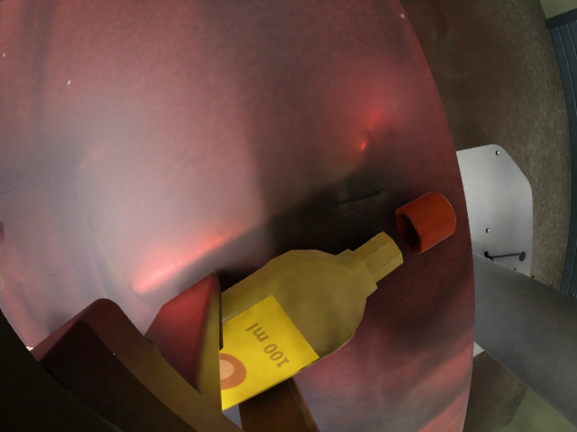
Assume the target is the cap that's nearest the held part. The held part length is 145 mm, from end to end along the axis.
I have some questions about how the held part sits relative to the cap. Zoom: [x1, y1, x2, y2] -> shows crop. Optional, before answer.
[270, 140, 490, 360]
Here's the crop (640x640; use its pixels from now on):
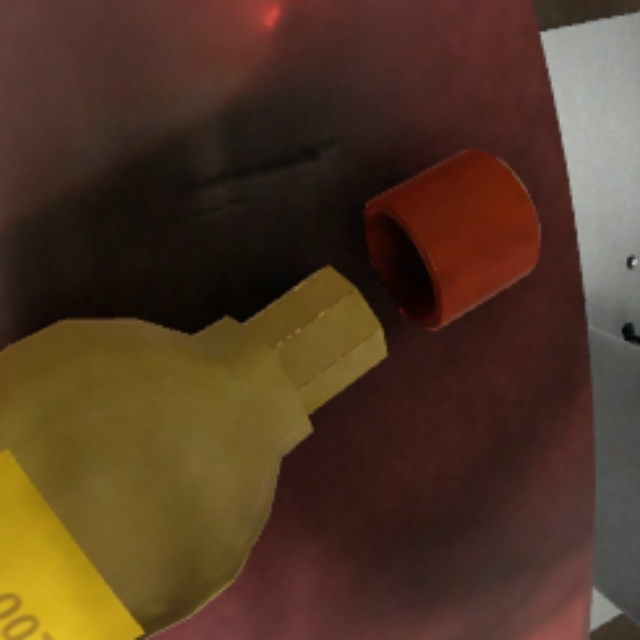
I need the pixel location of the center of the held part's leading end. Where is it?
(351,312)
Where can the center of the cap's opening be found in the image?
(399,267)
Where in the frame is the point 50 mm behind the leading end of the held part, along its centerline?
(46,520)
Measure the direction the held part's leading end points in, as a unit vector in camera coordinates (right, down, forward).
[0.84, -0.54, 0.08]
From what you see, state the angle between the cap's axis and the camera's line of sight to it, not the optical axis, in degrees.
68°
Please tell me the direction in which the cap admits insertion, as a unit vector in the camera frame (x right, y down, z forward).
[0.90, -0.43, 0.03]
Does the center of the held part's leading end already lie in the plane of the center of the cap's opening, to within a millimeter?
no
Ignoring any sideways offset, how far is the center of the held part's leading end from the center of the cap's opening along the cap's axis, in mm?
9 mm
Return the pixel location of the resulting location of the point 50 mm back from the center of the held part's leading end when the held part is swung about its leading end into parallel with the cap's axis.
(22,475)
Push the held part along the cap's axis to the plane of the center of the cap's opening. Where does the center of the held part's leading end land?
(402,284)
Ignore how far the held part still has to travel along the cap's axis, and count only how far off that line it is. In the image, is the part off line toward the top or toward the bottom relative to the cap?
Toward the bottom
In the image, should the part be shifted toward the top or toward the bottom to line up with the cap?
Toward the top
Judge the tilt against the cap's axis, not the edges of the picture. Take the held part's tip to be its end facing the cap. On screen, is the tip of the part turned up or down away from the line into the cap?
up
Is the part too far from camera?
Yes
